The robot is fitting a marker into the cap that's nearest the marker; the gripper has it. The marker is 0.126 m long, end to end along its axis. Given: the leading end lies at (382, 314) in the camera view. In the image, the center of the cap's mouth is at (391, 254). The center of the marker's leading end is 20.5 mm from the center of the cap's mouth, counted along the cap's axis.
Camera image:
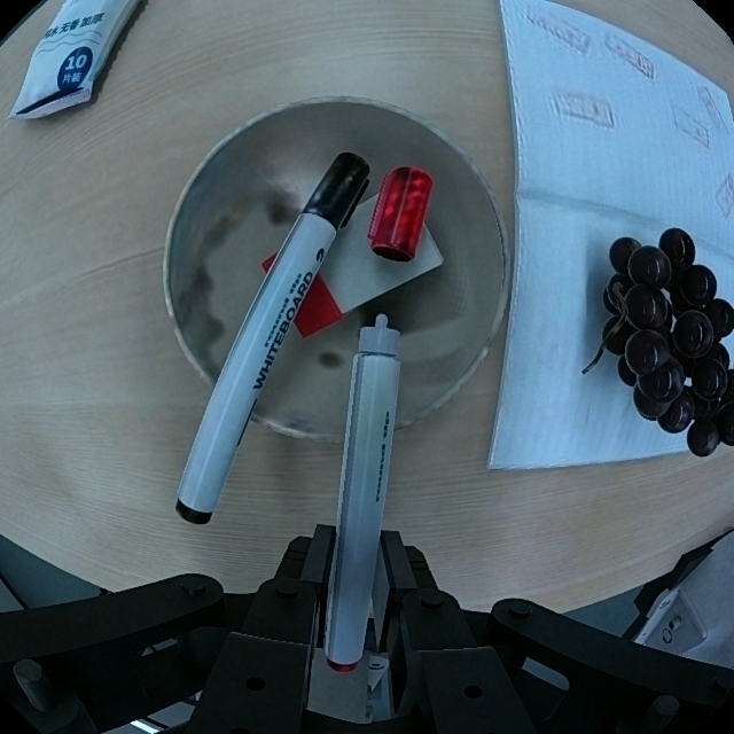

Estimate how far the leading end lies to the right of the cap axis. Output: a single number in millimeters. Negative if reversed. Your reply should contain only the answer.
1.7
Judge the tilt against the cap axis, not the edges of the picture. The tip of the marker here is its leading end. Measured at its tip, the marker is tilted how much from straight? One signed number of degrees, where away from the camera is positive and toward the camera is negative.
+6°
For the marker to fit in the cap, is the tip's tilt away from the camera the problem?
Yes
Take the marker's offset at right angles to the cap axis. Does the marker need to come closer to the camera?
No.
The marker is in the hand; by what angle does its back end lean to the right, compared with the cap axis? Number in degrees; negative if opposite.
8
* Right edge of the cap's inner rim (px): (411, 259)
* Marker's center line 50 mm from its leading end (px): (363, 482)
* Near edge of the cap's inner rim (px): (393, 248)
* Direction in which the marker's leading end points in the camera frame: [0.11, -0.99, 0.05]
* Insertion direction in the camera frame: [0.25, -0.97, -0.05]
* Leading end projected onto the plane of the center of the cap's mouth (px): (398, 249)
